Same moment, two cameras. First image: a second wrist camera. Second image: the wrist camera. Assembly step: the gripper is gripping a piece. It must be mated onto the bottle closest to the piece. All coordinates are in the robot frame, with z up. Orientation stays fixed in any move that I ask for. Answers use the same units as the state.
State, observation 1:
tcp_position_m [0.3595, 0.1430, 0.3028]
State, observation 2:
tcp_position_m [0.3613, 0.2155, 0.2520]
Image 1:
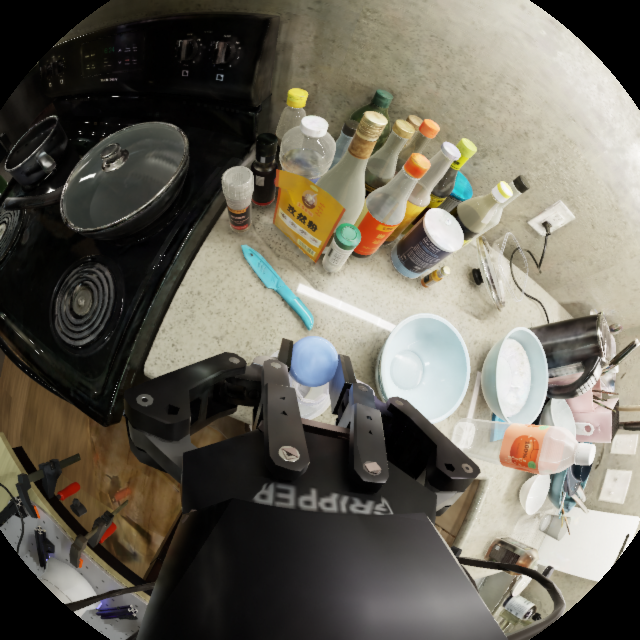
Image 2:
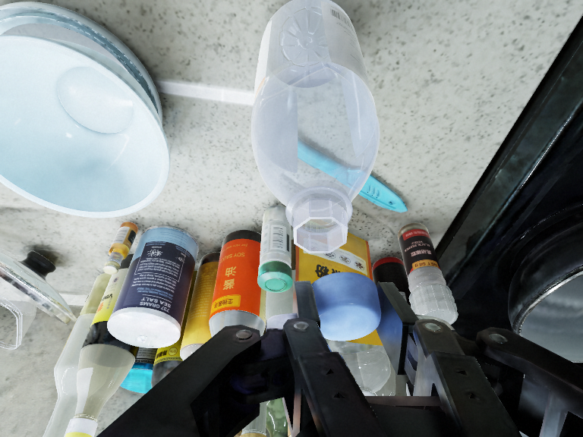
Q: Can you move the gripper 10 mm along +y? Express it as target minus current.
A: [0.0000, 0.0100, 0.0000]

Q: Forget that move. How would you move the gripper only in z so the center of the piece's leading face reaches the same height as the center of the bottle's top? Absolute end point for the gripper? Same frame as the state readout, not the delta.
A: [0.3613, 0.2155, 0.2299]

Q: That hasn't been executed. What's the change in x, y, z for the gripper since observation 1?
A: [0.0018, 0.0725, -0.0508]
